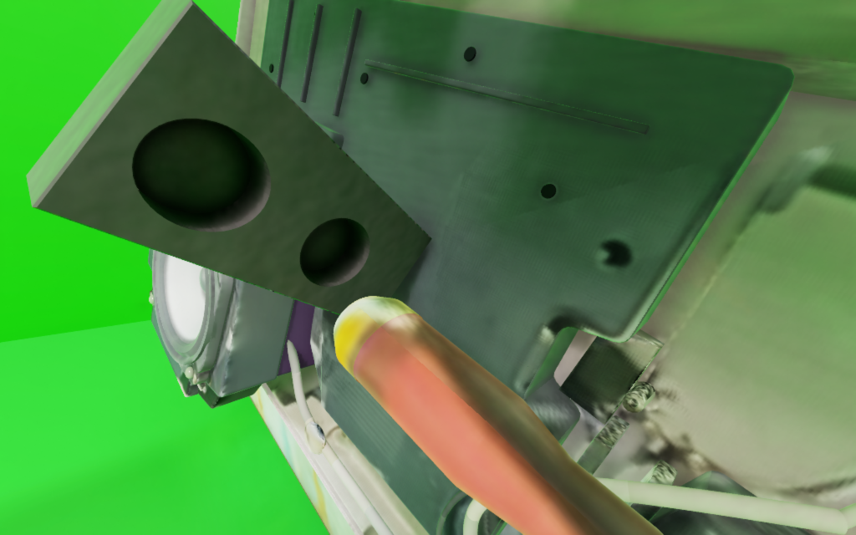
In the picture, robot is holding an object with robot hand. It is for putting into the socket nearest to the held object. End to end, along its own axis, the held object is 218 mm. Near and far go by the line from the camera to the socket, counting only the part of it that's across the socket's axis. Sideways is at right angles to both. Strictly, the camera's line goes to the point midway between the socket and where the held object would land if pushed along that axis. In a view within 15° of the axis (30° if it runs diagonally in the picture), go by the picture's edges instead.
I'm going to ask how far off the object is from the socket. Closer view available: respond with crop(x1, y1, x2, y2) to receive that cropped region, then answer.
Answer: crop(280, 55, 760, 535)
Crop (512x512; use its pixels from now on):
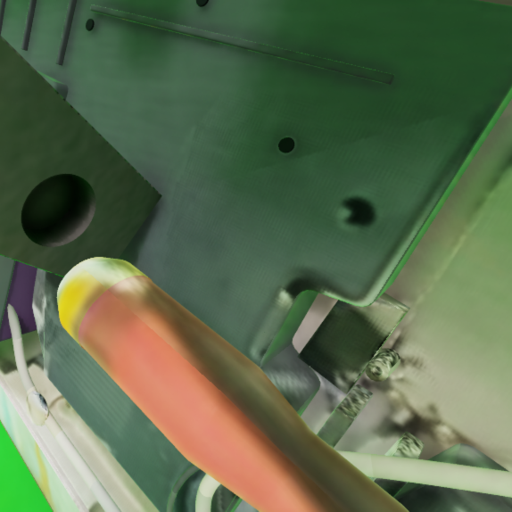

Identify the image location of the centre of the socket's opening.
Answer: [61, 211]

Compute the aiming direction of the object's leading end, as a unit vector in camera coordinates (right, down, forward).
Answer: [-0.70, -0.50, 0.52]

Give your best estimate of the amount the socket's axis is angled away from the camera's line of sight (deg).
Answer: 44

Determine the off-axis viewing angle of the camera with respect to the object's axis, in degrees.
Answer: 56

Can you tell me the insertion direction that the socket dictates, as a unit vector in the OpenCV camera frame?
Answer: [-0.70, -0.46, 0.54]

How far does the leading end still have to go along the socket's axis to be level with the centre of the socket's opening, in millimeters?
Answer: 31 mm

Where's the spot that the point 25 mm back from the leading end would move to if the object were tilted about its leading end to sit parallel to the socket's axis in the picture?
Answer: [137, 330]

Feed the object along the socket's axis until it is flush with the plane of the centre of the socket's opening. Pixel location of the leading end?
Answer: [36, 237]

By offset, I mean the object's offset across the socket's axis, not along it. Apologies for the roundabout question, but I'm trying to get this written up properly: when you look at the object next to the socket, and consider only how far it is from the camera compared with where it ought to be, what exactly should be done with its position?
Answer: Move it farther from the camera

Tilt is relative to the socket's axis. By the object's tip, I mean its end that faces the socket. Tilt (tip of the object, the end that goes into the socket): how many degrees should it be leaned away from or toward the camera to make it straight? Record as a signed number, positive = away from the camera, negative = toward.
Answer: 2°

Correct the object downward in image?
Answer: No

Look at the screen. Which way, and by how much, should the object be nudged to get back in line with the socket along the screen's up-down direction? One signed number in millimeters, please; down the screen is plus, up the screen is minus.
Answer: -13 mm

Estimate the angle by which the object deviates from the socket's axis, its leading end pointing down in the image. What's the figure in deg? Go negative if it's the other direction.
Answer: -1
